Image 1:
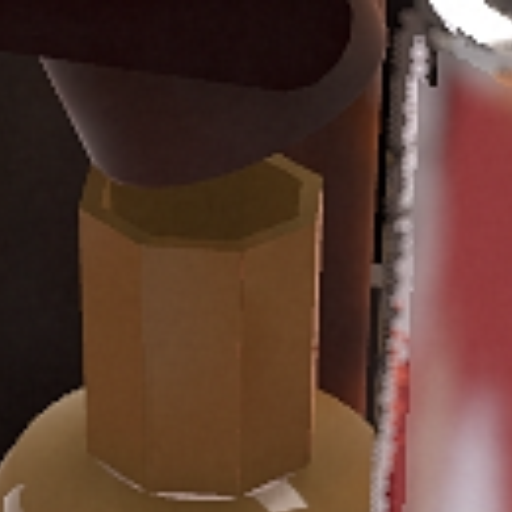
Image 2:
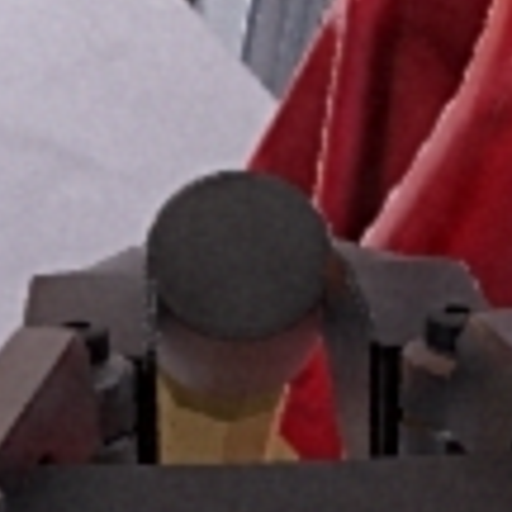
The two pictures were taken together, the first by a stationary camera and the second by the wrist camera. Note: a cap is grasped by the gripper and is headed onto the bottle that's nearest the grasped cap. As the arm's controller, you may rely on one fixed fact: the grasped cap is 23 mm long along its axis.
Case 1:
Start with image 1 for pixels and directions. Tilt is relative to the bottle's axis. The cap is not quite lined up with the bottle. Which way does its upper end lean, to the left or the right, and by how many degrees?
To the left, 24°
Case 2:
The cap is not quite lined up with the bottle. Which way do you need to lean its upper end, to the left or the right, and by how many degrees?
To the right, 24°
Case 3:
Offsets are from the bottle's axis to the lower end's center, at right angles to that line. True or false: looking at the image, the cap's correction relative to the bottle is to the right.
False
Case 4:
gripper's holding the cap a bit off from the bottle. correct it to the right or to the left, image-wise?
to the left
